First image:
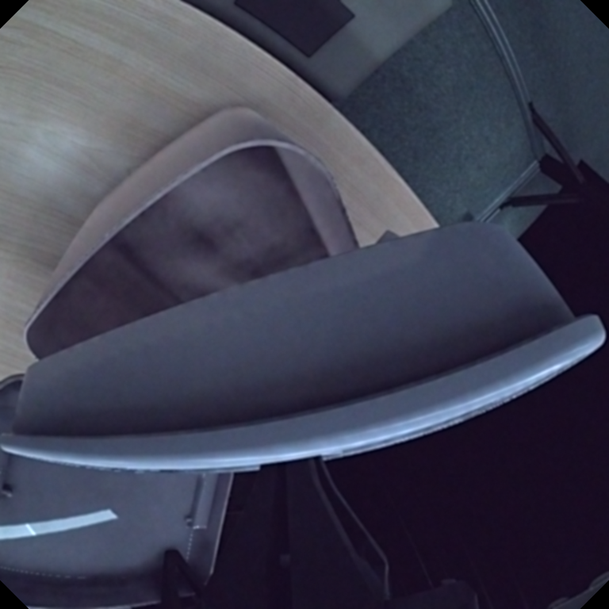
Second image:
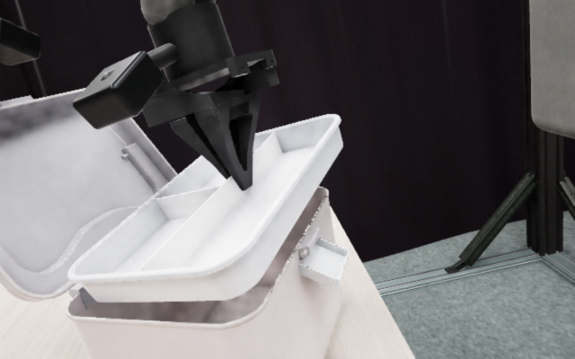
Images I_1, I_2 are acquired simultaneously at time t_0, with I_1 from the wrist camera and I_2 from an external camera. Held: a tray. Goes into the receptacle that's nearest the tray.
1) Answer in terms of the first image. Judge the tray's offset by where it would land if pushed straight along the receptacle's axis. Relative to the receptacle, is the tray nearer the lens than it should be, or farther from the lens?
Nearer

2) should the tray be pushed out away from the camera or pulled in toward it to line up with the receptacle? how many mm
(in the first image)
pushed out away from the camera, 7.9 mm

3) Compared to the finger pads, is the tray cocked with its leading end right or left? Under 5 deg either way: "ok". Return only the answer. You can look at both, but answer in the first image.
ok

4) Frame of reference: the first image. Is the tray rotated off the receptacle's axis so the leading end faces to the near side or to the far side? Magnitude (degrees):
Near side, 10 deg

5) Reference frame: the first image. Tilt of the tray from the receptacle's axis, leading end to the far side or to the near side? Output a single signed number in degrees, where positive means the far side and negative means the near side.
-10

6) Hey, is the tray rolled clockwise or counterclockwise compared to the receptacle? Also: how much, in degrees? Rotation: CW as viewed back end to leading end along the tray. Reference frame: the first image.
Clockwise, 6 deg

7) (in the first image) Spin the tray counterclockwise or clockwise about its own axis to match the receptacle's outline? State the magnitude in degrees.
Counterclockwise, 6 deg

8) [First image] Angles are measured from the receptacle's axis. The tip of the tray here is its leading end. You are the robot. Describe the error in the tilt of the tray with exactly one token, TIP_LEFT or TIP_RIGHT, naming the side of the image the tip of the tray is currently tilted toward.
TIP_RIGHT

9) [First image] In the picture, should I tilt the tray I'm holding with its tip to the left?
Yes

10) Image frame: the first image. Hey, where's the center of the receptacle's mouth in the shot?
(253, 381)

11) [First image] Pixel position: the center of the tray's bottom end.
(301, 407)

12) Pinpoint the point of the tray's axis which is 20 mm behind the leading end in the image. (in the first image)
(308, 446)

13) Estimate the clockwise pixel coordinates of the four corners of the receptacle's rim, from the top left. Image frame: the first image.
(13, 345), (298, 113), (401, 383), (246, 446)

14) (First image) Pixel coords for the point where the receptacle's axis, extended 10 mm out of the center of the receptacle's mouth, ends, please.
(256, 397)

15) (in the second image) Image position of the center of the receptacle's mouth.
(217, 238)

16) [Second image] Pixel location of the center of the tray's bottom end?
(233, 211)

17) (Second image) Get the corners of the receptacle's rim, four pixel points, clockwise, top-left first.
(52, 315), (202, 195), (332, 185), (249, 326)

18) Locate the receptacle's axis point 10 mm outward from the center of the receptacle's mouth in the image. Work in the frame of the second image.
(214, 228)

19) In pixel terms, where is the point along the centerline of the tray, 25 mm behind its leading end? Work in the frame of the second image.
(220, 185)

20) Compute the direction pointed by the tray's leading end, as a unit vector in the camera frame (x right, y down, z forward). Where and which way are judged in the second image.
[0.38, 0.85, 0.36]

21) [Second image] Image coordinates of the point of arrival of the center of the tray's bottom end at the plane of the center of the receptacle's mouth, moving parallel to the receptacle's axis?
(240, 238)

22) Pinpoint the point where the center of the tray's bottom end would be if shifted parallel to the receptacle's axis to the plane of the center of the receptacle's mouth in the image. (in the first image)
(289, 366)

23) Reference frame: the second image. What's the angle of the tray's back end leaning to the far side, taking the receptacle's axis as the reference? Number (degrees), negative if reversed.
-1

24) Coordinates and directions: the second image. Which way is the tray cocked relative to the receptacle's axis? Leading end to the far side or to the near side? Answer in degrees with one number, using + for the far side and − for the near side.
1
